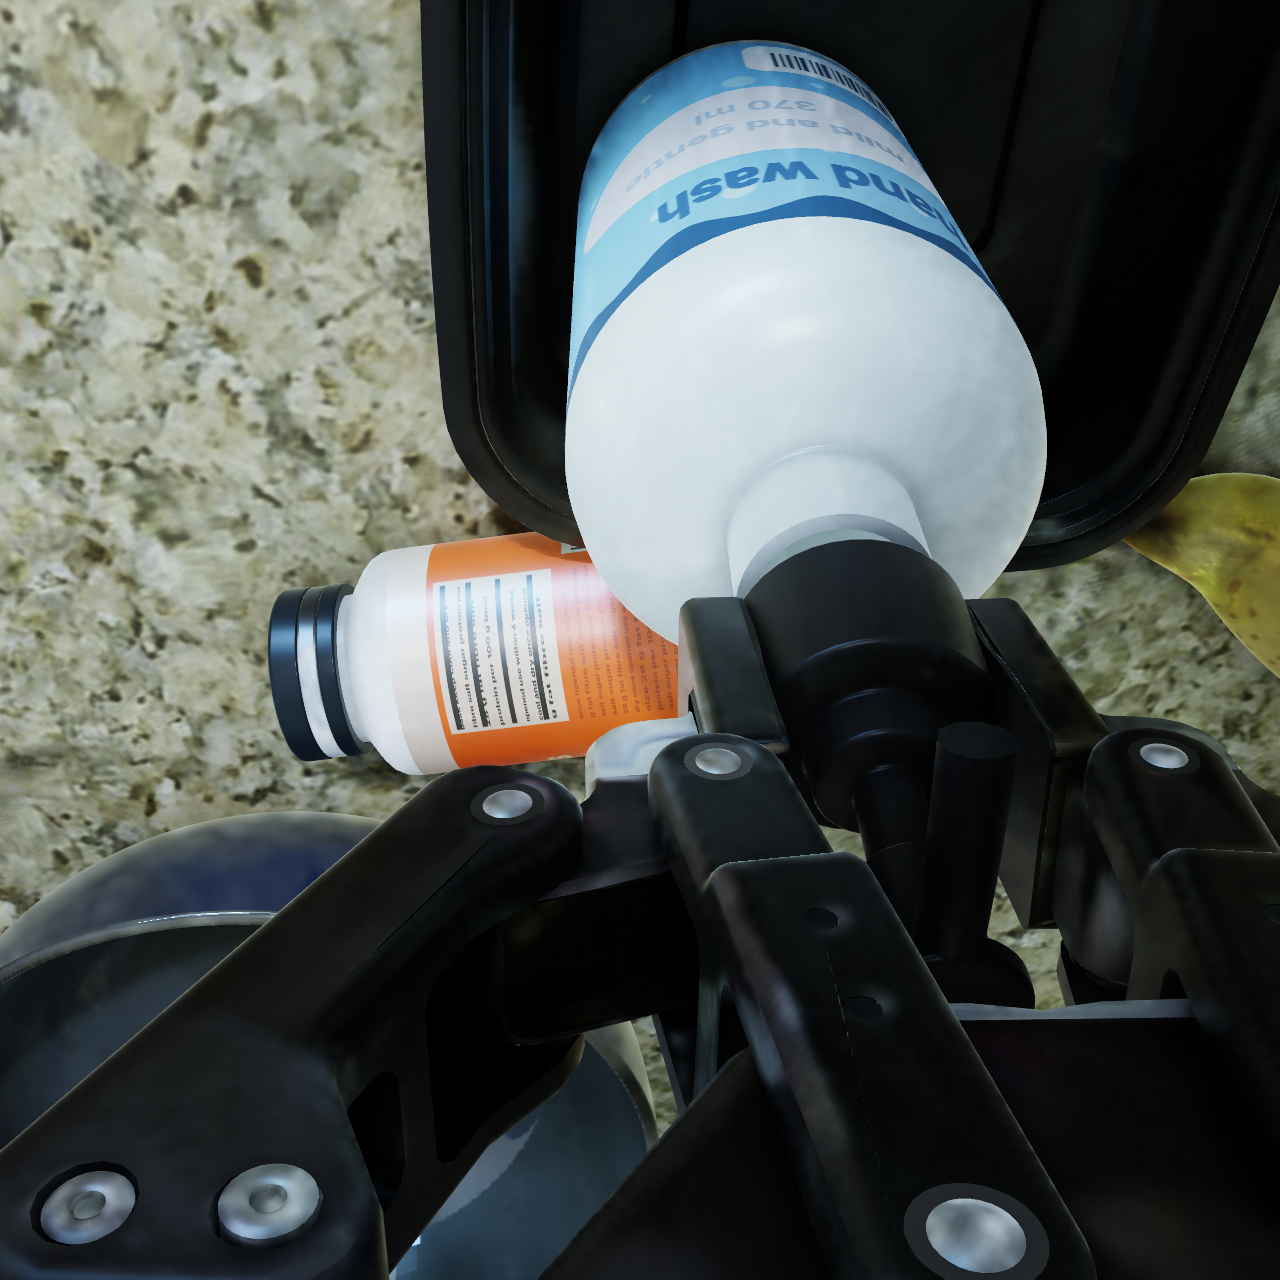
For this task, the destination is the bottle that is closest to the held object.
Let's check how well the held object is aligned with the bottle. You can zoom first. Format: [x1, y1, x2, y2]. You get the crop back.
[450, 380, 1200, 1130]
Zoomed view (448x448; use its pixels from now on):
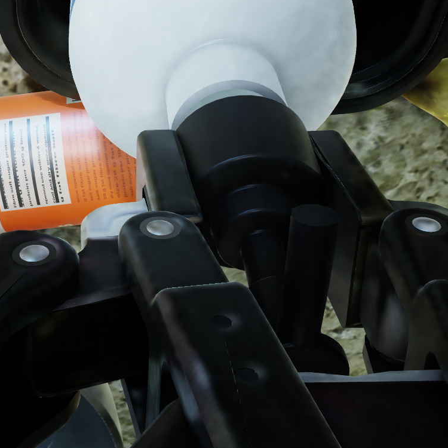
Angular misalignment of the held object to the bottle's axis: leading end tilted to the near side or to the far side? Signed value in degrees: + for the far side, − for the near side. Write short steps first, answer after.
If it were straight, the held object would be seen about 35° from end-on
It's seen about 39° from end-on
Its rear end leans 39 - 35 = 4° to the far side, so its leading end points to the near side
=> -4
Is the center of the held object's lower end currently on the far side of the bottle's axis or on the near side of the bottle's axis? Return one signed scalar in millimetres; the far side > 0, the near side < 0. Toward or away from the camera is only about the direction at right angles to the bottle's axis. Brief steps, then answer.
Leading end at [237, 151], bottle at [231, 133]
Gap along the axis ≈ 2.9 mm
Pushed straight on, it lands at [235, 143]
Its miss has a component of 11.1 px to the far side
Scale that way ≈ 4.18 px/mm
Offset = 11.1 / 4.18 = 2.7 mm
=> 2.7
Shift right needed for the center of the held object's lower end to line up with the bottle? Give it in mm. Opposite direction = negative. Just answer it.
-0.3
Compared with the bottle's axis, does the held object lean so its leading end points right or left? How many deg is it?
0°
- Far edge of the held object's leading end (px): [250, 202]
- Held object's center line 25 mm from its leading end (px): [259, 240]
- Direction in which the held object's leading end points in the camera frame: [-0.04, -0.62, 0.79]
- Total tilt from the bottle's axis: 4°
